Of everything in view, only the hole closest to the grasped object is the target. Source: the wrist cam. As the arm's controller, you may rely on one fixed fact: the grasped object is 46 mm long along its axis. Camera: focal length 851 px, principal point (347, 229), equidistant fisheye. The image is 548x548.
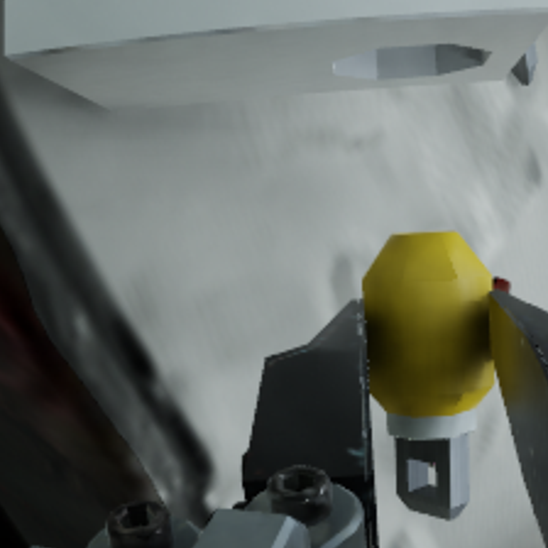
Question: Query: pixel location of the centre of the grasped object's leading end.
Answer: (423, 231)
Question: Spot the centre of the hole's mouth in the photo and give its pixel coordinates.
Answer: (411, 63)
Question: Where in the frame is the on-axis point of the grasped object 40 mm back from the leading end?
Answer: (432, 477)
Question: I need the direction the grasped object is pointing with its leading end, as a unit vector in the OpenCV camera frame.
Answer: [-0.04, -1.00, -0.01]
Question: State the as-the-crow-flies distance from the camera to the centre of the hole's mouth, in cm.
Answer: 13.9 cm
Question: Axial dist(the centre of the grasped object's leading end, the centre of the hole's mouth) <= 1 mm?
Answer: No
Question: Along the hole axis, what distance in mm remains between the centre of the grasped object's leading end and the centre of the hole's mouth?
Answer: 27.4 mm
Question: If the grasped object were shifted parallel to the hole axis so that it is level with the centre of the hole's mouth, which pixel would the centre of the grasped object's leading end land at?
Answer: (410, 60)
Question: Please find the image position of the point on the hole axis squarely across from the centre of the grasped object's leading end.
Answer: (424, 231)
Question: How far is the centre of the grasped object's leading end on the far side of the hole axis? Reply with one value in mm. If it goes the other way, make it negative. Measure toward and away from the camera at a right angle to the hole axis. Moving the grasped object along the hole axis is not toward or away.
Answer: -2.2
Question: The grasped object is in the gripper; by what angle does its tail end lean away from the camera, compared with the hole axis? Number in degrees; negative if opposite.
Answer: +1
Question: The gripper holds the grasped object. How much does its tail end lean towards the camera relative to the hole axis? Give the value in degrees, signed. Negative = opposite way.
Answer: -1
